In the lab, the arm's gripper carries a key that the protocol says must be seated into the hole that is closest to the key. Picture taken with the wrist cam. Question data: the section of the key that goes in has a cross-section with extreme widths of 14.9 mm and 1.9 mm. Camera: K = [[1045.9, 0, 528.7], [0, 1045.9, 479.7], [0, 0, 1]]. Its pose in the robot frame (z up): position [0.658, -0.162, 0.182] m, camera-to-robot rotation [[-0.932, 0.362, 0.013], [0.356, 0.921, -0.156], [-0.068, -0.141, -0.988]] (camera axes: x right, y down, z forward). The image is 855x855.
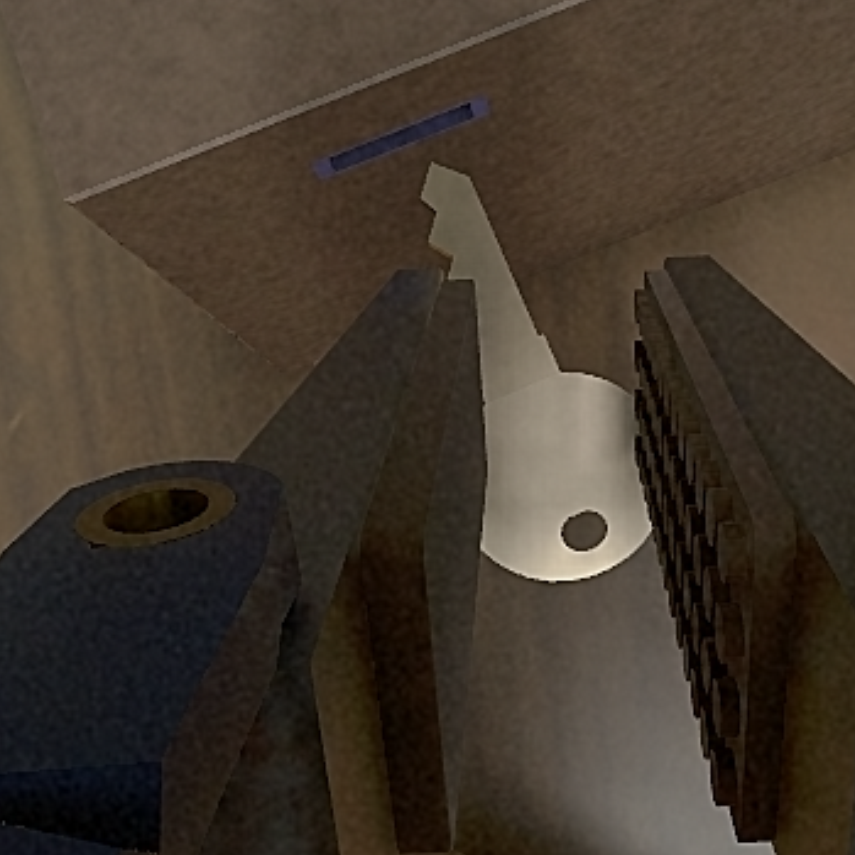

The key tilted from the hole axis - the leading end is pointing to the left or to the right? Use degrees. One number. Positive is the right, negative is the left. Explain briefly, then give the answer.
Leading end at [434, 164]
30 mm back along its center line: [541, 431]
If it were straight, that would be at [537, 428]
The difference has a component of 3.6 px to the right
At about 9.93 px/mm, that's 3.6 / 9.93 = 0.4 mm
Its tail end leans asin(0.4 / 30) = 1° that way, so its leading end points to the left
Answer: -1

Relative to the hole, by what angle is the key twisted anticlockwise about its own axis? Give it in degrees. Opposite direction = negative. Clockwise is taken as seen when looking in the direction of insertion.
-1

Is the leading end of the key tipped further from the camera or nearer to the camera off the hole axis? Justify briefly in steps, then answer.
If it were straight, the key would be seen about 64° from end-on
It's seen about 69° from end-on
Its tail end leans 69 - 64 = 5° further from the camera, so its leading end points nearer to the camera
Answer: nearer

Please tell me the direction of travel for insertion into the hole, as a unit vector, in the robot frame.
[0.00, -1.00, 0.00]

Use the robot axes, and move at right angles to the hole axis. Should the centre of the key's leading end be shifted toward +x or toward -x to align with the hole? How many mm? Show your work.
Move to the right ≈ -2.2 mm, along [-1.00, 0.00, 0.00]
Move further from the camera ≈ 2.8 mm, along [0.00, 0.00, -1.00]
x: -2.2 × -1.0 + 2.8 × 0.0 = 2.2 mm
Answer: 2.2 mm +x

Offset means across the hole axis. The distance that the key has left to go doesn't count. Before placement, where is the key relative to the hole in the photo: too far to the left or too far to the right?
It's too far to the right.

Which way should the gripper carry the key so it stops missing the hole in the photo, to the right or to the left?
It should carry it to the left.

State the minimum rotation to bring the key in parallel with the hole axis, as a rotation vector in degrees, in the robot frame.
[6, 0, -1]

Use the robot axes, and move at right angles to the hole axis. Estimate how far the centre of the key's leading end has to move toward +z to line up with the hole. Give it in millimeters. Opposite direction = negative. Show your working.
Move to the right ≈ -2.2 mm, along [-1.00, 0.00, 0.00]
Move further from the camera ≈ 2.8 mm, along [0.00, 0.00, -1.00]
z: -2.2 × 0.0 + 2.8 × -1.0 = -2.8 mm
Answer: -2.8

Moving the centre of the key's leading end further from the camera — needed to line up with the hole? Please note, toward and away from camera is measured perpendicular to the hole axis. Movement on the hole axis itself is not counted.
yes

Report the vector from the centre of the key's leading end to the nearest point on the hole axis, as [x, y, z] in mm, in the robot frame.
[2.2, 0.0, -2.8]
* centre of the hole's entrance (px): [401, 137]
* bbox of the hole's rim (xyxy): [326, 102, 474, 172]
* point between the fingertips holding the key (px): [557, 382]
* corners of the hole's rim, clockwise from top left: [326, 158], [470, 102], [474, 117], [334, 172]
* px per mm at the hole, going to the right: 9.3
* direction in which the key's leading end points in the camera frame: [-0.37, -0.93, 0.06]
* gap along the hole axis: 5.6 mm
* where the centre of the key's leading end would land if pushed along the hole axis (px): [415, 117]
